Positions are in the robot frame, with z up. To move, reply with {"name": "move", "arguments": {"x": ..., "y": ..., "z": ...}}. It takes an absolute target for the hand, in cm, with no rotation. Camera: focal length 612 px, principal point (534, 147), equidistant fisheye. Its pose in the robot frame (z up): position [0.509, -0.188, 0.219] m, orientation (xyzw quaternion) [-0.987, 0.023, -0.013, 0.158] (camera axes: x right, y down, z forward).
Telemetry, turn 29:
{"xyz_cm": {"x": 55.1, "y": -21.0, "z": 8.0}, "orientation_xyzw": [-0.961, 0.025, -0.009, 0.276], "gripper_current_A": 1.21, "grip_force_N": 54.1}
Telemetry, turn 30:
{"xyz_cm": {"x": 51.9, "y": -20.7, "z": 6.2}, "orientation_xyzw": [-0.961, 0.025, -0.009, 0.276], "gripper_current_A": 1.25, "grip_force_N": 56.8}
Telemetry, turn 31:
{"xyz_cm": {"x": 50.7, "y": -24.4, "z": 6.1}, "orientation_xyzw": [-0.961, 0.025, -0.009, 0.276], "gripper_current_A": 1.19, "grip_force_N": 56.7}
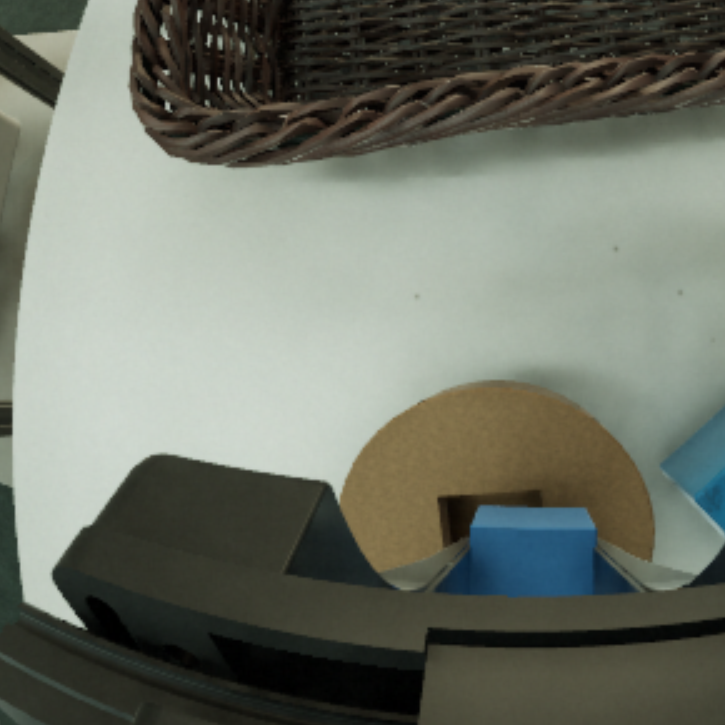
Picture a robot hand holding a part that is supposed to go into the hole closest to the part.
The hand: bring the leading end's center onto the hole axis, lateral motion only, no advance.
{"name": "move", "arguments": {"x": 49.6, "y": -24.3, "z": 6.1}}
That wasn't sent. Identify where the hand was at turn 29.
{"x": 55.1, "y": -21.0, "z": 8.0}
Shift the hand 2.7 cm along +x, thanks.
{"name": "move", "arguments": {"x": 53.4, "y": -24.4, "z": 6.1}}
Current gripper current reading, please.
1.19 A
